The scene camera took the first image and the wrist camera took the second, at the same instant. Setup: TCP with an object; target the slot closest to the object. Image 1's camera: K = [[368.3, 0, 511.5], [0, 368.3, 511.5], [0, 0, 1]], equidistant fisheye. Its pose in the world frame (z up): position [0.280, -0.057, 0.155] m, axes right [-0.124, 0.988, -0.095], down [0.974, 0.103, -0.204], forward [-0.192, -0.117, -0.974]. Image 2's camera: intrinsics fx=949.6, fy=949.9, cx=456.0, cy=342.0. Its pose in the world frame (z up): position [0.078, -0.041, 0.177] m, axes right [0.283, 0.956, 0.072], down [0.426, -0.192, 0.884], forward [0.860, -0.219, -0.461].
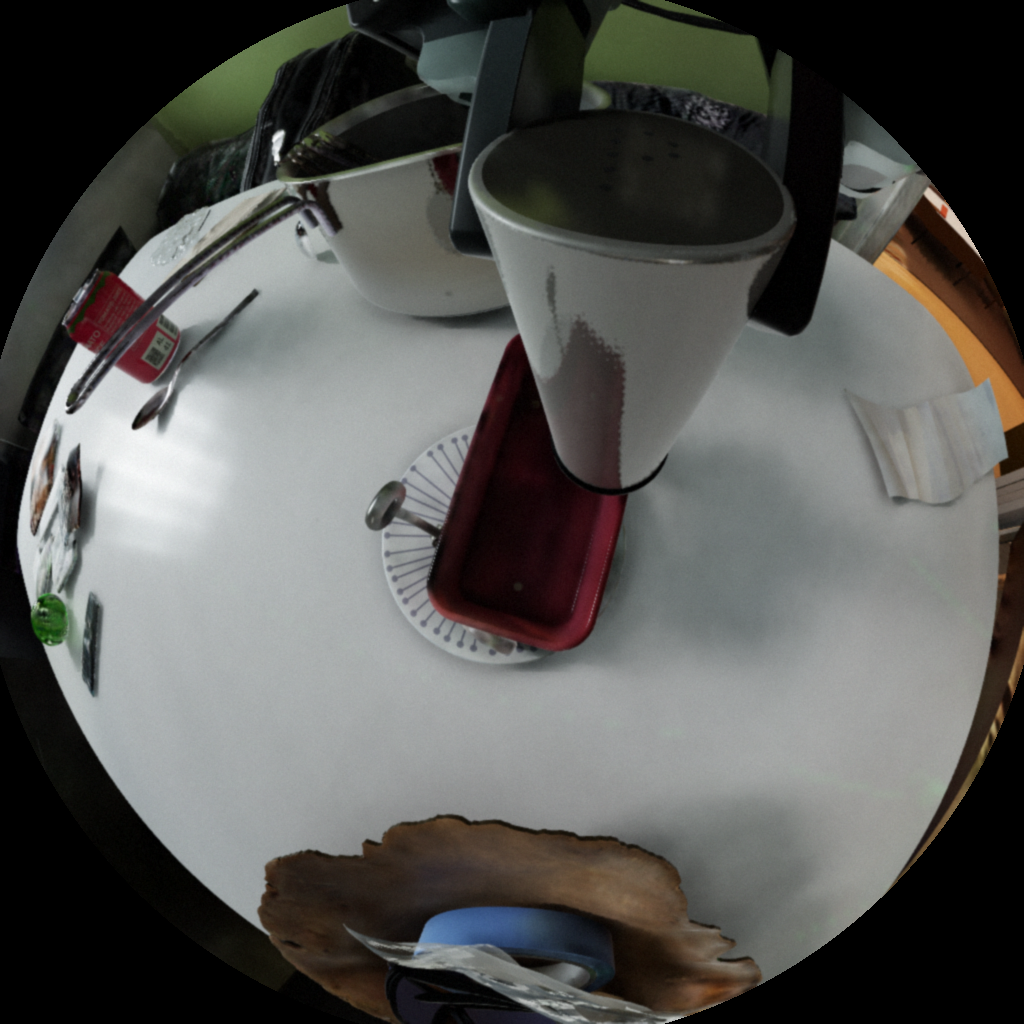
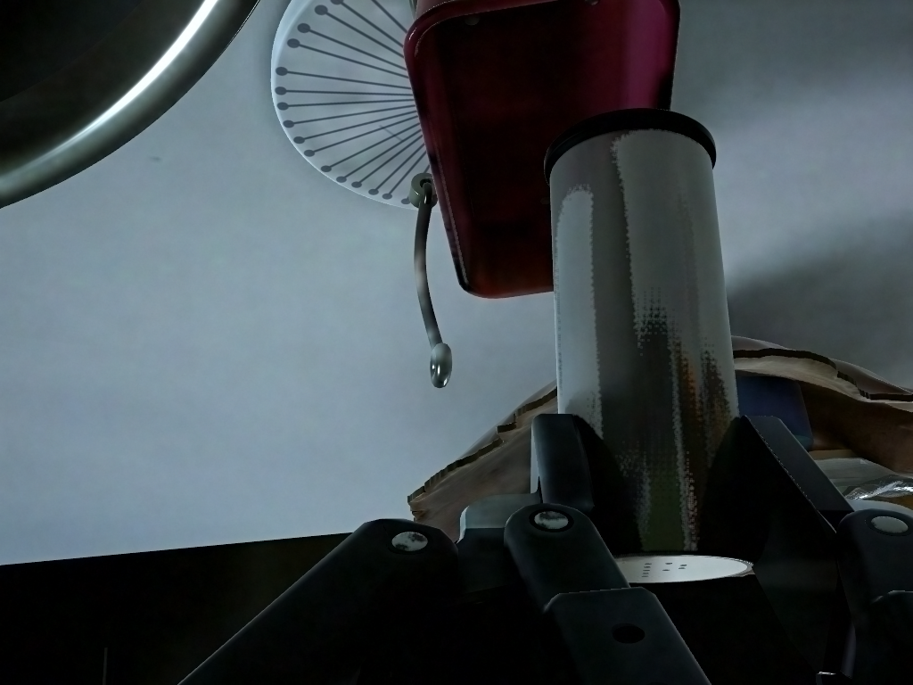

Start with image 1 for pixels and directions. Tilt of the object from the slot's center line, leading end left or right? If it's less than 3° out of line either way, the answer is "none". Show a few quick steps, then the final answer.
Leading end at (610, 437)
50 mm back along its center line: (623, 334)
If it were straight, that would be at (652, 321)
The difference has a component of 27.9 px left
At about 6.09 px/mm, that's 27.9 / 6.09 = 4.6 mm
Its rear end leans asin(4.6 / 50) = 5° that way, so its leading end points right
Answer: Right
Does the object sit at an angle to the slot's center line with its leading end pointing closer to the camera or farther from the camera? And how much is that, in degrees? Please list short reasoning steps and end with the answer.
Leading end at (610, 437)
50 mm back along its center line: (623, 334)
If it were straight, that would be at (652, 321)
The difference has a component of 18.1 px closer to the camera
At about 4.35 px/mm, that's 18.1 / 4.35 = 4.2 mm
Its rear end leans asin(4.2 / 50) = 5° that way, so its leading end points farther from the camera
Answer: Farther, 5°
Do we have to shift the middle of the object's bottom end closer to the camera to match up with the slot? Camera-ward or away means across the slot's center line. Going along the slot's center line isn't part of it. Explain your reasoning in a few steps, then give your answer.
Image 1: leading end at (610, 437), slot at (548, 468)
Image 2: leading end at (628, 157), slot at (550, 174)
Let g be the gap along the axis, d the offset away from image 1's camera, and s the offset to the right in image 1
s ≈ 15.8 mm
In image 1 it looks 8.8 mm out along the axis: 0.32 g + 0.92 d - 0.22 s = 8.8
In image 2 it looks -0.8 mm out along the axis: 0.8 g - 0.6 d + 0.01 s = -0.8
Solving: g = 7.0 mm, d = 10.9 mm
Answer: Yes
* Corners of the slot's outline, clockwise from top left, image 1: (519, 329), (646, 358), (579, 650), (427, 603)
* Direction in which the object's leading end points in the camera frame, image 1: [0.20, 0.14, 0.97]
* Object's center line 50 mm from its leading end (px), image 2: (645, 391)
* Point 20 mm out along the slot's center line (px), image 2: (561, 251)
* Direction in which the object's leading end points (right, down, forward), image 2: [0.01, -0.93, 0.37]
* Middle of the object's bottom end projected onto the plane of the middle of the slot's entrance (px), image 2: (623, 130)
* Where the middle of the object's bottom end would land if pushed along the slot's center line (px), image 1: (606, 446)
